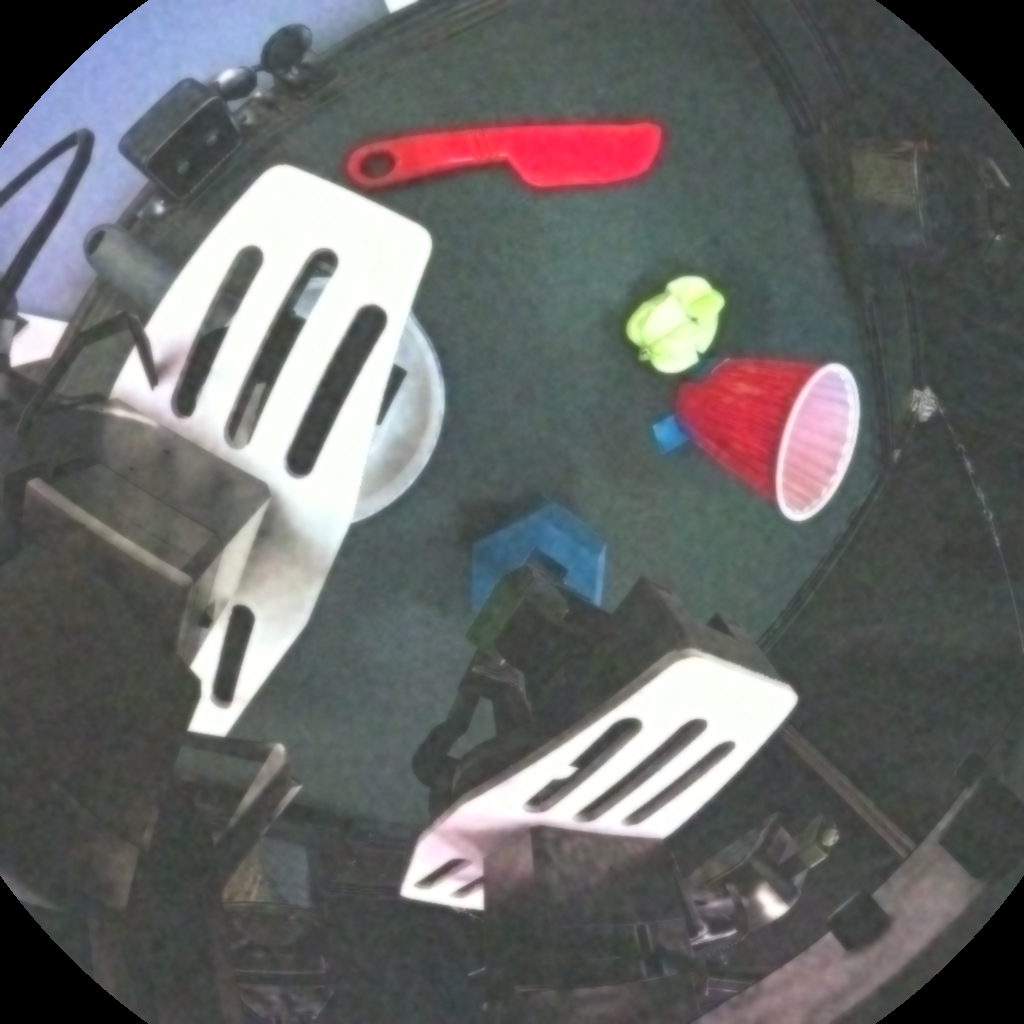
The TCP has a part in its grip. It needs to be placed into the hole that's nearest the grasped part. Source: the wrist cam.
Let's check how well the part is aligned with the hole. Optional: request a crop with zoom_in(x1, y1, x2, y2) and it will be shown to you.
zoom_in(490, 540, 630, 680)
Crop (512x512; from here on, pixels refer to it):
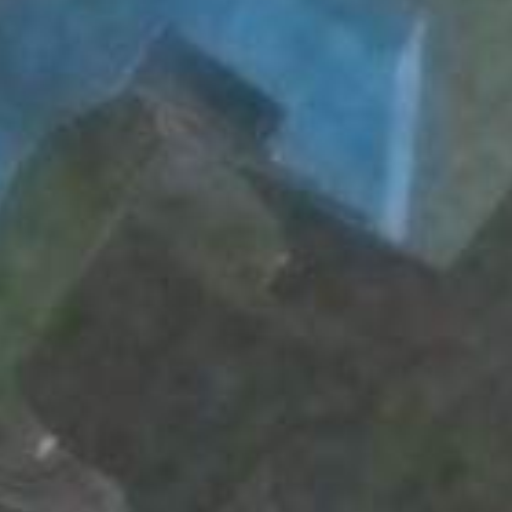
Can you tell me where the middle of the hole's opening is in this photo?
(150, 170)
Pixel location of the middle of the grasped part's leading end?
(151, 215)
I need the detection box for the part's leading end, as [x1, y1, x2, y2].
[28, 60, 286, 360]
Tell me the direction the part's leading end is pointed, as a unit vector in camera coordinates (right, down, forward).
[0.42, -0.10, 0.90]
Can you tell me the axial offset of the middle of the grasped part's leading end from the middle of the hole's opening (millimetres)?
14.8 mm
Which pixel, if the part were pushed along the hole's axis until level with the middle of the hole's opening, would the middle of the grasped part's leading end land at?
(178, 182)
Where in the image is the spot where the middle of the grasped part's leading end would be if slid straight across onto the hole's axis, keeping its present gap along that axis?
(121, 202)
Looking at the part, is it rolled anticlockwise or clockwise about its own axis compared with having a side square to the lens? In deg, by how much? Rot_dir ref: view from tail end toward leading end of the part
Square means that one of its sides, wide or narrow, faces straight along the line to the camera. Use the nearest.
Anticlockwise, 19°
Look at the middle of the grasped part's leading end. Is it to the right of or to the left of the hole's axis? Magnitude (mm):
Right, 4.3 mm
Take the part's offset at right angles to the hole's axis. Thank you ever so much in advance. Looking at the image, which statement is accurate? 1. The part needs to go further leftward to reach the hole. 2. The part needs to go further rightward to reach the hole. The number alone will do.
1
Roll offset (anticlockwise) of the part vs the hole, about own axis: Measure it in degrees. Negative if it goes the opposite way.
+3
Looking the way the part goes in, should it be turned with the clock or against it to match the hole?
With it
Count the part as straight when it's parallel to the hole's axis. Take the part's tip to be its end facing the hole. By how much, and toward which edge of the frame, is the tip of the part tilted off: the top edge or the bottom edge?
2° toward the bottom edge
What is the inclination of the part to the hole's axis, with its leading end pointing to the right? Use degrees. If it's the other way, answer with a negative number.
+7
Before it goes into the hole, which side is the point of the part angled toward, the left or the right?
It's angled toward the right.
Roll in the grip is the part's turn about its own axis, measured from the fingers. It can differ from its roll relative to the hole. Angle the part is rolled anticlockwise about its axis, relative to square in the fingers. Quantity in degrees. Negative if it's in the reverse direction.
+2
